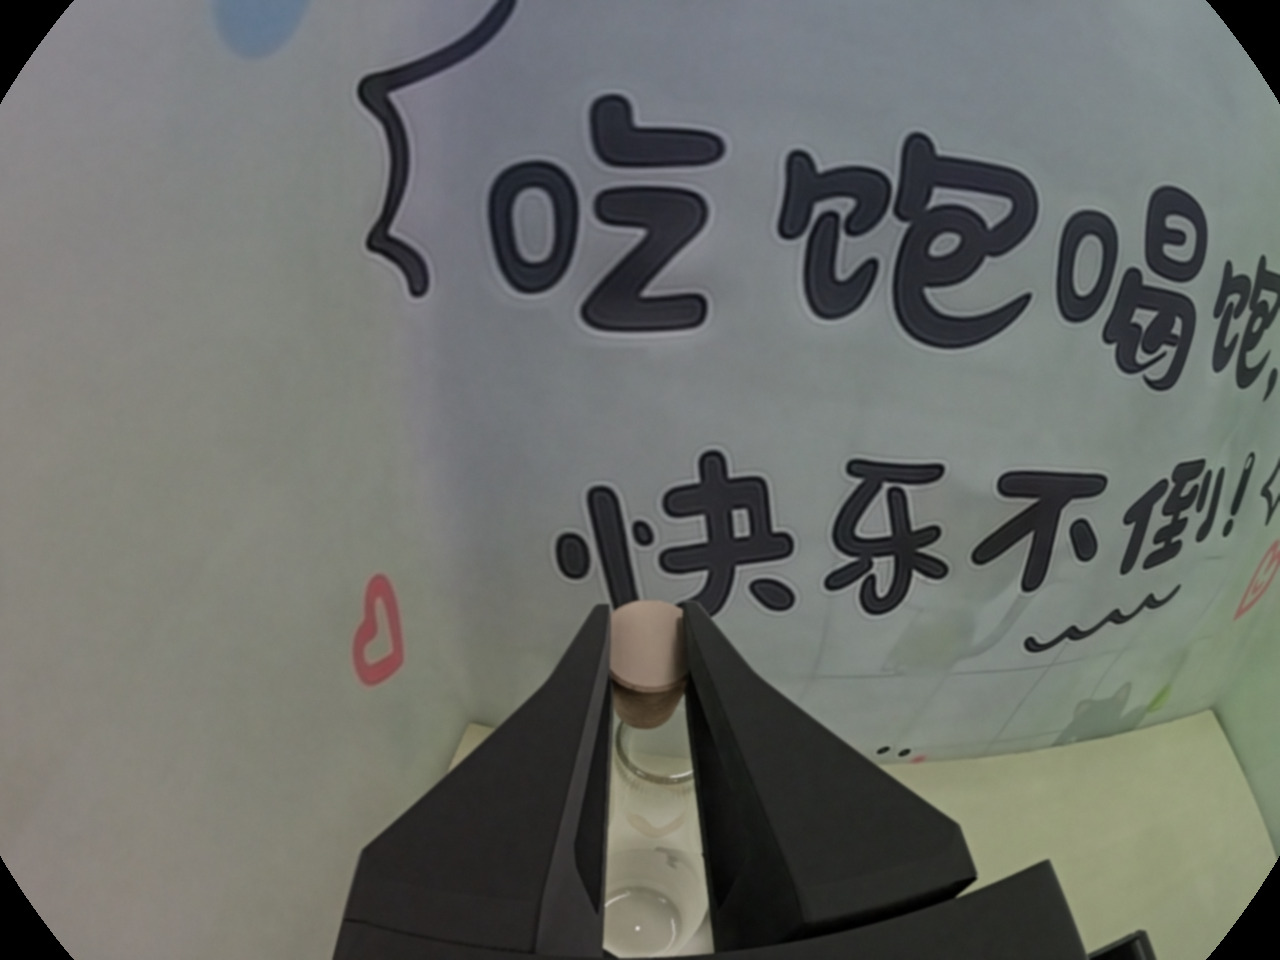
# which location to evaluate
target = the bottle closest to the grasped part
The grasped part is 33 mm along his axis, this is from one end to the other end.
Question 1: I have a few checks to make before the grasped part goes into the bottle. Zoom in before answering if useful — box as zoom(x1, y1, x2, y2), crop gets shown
zoom(540, 480, 860, 800)
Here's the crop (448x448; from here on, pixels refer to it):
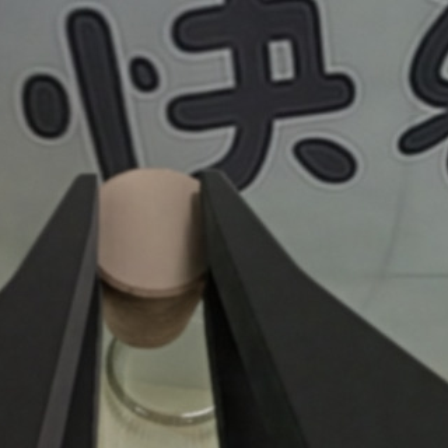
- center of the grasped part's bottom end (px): [146, 310]
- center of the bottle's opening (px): [178, 360]
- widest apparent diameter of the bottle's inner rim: 115 px
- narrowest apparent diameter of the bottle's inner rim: 94 px
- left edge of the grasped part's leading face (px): [101, 305]
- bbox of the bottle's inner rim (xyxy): [119, 314, 235, 410]
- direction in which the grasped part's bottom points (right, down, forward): [-0.03, 0.73, 0.68]
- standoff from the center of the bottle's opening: 7 mm
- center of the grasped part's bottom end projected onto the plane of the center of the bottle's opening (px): [145, 328]

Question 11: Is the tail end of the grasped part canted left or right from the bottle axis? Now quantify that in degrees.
right, 1°

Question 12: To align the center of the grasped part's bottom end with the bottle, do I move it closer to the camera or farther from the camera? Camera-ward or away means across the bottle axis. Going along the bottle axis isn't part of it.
closer

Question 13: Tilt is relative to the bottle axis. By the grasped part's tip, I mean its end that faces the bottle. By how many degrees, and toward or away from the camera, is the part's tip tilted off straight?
12 degrees, away from the camera.

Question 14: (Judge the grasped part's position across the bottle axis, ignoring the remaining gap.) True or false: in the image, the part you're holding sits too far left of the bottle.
True

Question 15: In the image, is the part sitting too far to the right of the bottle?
No
